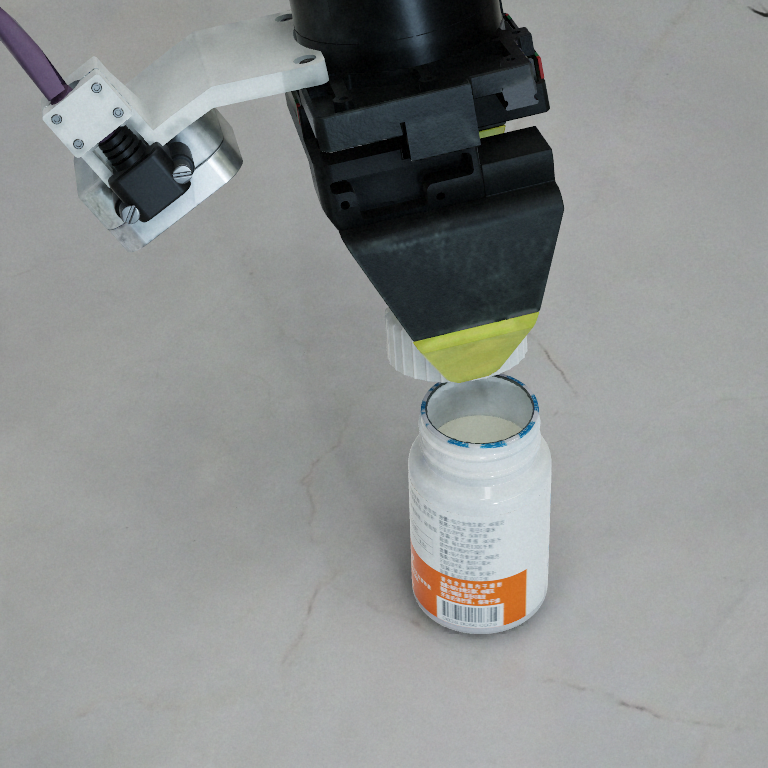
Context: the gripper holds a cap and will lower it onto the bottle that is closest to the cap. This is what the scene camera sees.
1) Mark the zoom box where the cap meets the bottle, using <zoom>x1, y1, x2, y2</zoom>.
<zoom>300, 260, 560, 520</zoom>
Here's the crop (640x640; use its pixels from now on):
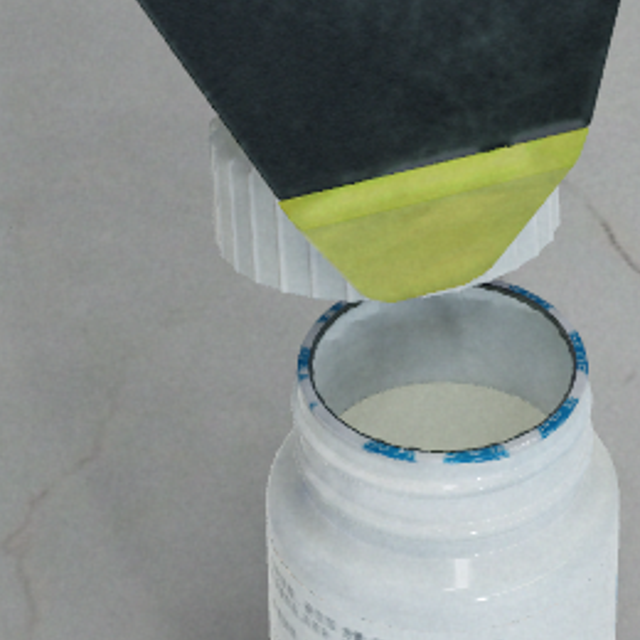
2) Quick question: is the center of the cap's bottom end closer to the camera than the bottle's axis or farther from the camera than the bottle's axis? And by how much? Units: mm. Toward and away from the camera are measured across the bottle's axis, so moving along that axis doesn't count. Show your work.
Leading end at (387, 227), bottle at (441, 363)
Gap along the axis ≈ 12.2 mm
Pushed straight on, it lands at (388, 304)
Its miss has a component of 59.3 px farther from the camera
Scale that way ≈ 5.31 px/mm
Offset = 59.3 / 5.31 = 11.2 mm
=> 11.2 mm farther
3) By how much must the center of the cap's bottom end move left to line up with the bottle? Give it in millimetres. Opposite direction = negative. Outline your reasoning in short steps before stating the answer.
Leading end at (387, 227), bottle at (441, 363)
Gap along the axis ≈ 12.2 mm
Pushed straight on, it lands at (388, 304)
Its miss has a component of 53.4 px left
Scale that way ≈ 8.18 px/mm
Offset = 53.4 / 8.18 = 6.5 mm
=> -6.5
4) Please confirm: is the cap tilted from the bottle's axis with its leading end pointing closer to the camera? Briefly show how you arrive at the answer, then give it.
If it were straight, the cap would be seen about 51° from end-on
It's seen about 65° from end-on
Its top leans 65 - 51 = 14° farther from the camera, so its leading end points closer to the camera
=> Yes
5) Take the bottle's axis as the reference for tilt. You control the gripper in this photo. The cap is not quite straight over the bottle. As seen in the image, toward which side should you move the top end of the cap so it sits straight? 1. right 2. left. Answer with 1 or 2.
1
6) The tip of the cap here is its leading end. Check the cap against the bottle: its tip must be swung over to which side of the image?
Left
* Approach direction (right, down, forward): [0.03, 0.76, 0.65]
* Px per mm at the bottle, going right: 8.2
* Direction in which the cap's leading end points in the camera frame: [0.08, 0.90, 0.43]
